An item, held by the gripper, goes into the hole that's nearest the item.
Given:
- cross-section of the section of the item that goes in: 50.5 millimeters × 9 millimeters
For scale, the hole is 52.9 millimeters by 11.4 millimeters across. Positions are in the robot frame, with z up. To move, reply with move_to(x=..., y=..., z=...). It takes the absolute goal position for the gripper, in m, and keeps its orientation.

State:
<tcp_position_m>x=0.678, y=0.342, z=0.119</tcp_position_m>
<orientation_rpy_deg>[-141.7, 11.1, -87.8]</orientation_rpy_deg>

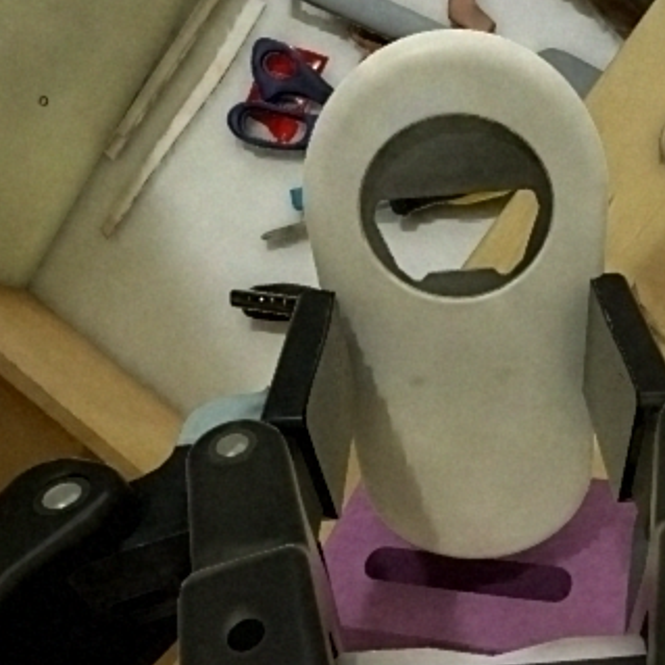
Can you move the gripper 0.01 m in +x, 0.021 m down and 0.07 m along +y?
move_to(x=0.688, y=0.412, z=0.098)
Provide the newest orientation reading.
[-141.7, 11.1, -87.8]
